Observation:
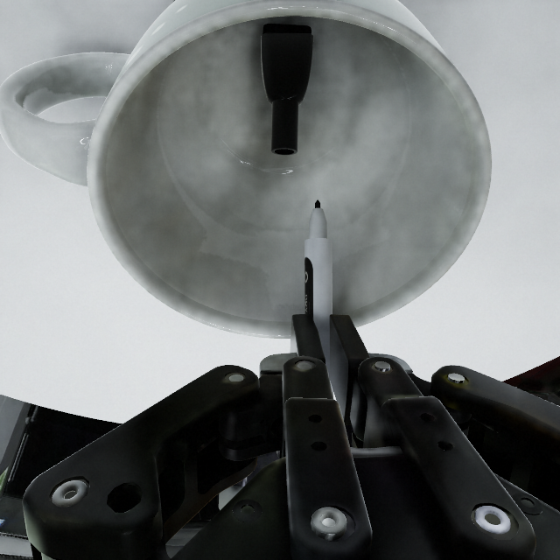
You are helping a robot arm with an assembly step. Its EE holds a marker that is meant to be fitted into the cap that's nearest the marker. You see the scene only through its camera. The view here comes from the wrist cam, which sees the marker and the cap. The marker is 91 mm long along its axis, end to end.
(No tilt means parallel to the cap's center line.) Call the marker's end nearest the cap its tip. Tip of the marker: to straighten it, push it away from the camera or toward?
Toward

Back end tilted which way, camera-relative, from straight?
Toward the camera.

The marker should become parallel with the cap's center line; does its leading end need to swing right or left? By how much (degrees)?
right, 1.3°

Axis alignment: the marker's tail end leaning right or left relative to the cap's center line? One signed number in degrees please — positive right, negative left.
1.3
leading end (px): (317, 199)
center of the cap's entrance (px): (284, 151)
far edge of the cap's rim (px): (284, 154)
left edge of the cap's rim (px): (274, 151)
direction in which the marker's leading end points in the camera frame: [0.00, -0.99, 0.14]
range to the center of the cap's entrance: 18.8 cm
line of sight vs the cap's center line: 73.9°
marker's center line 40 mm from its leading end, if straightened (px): (315, 305)
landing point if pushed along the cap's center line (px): (318, 152)
